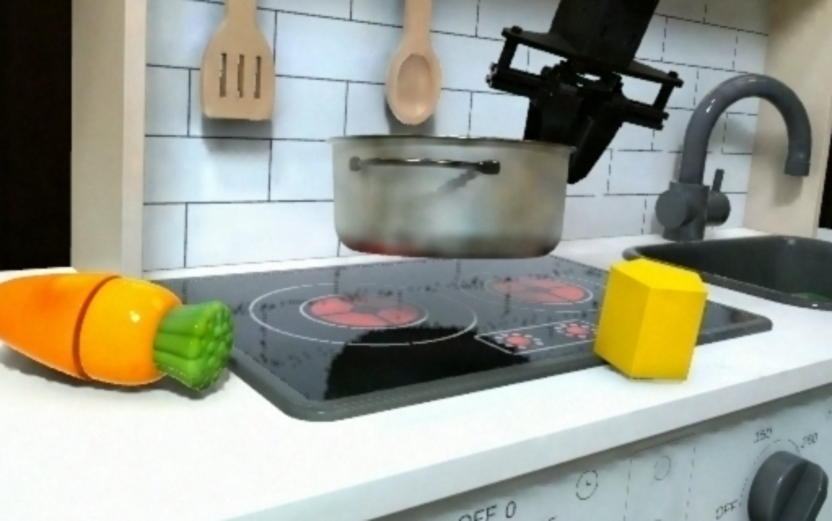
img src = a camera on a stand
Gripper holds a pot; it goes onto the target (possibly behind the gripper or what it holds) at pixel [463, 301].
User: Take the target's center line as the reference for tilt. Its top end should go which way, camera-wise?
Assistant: Toward the camera.
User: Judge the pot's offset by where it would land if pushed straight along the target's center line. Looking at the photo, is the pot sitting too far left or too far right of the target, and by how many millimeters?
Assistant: Too far left, 10 mm
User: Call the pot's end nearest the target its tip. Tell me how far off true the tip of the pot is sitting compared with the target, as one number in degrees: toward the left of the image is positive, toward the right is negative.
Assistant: -2°
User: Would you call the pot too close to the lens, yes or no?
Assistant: Yes
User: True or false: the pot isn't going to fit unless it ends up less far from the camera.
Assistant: False
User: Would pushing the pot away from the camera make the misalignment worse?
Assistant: No
